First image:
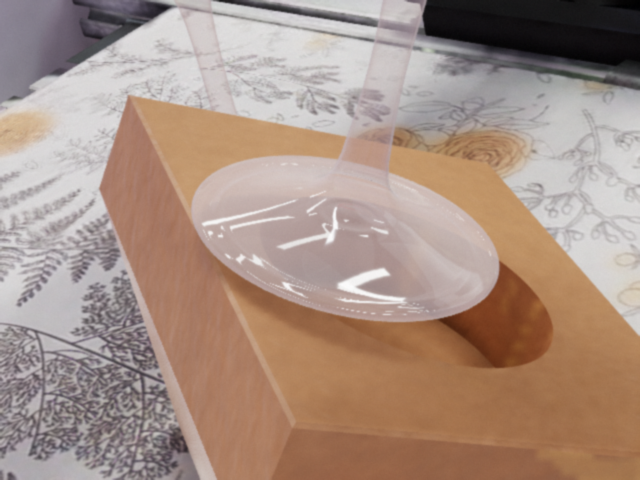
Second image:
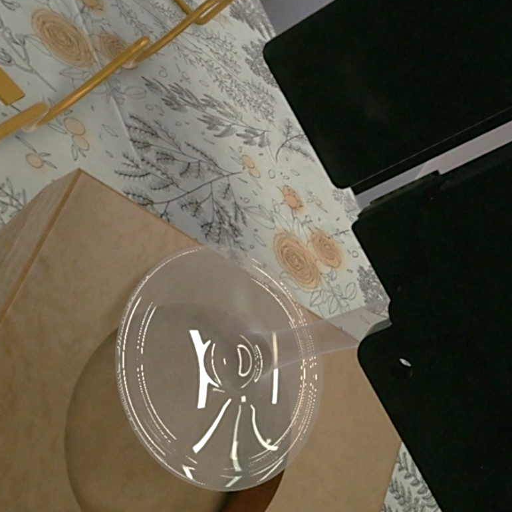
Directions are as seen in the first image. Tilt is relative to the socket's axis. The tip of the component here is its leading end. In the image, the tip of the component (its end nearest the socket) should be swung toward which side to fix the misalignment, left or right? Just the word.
left
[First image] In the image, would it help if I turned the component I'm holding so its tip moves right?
No
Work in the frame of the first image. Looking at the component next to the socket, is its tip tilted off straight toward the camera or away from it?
Its tip is tilted off away from the camera.
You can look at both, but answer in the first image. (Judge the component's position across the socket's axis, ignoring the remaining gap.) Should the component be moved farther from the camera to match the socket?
Yes
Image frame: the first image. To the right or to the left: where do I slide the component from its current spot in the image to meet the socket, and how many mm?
To the right, 16.5 mm
